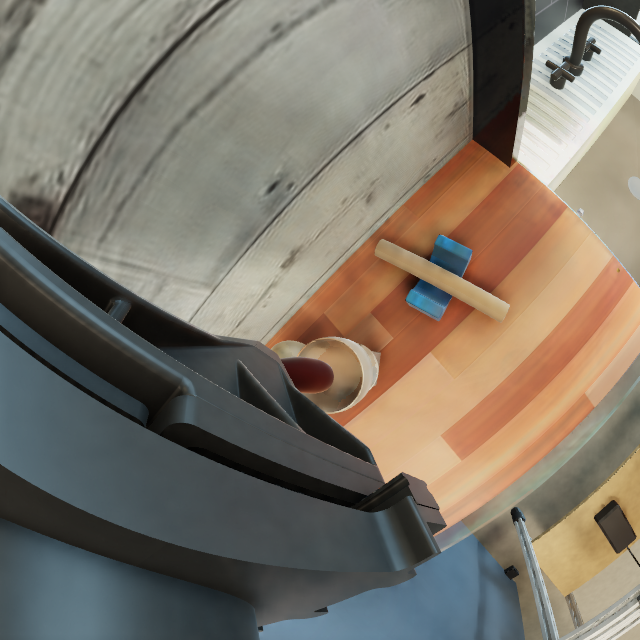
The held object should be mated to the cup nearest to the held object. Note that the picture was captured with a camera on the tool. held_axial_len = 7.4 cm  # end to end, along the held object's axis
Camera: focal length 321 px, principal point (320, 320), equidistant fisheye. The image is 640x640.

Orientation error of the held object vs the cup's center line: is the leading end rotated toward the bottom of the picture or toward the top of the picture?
Down

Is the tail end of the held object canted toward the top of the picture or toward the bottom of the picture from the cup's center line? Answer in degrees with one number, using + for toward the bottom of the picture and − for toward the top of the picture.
-9

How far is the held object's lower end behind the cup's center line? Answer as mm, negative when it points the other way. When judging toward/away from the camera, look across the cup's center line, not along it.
-2.2

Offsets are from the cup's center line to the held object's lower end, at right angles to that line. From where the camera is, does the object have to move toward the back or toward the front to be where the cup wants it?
back

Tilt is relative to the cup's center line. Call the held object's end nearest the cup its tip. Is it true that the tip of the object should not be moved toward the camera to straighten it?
Yes

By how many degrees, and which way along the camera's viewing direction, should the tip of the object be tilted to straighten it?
5° away from the camera
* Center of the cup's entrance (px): (326, 376)
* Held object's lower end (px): (321, 376)
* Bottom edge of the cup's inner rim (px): (335, 411)
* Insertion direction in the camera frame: [0.38, 0.07, 0.92]
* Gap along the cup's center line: 13.7 mm
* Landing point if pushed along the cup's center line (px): (329, 374)
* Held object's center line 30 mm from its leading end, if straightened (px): (297, 382)
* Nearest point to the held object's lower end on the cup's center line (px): (317, 378)
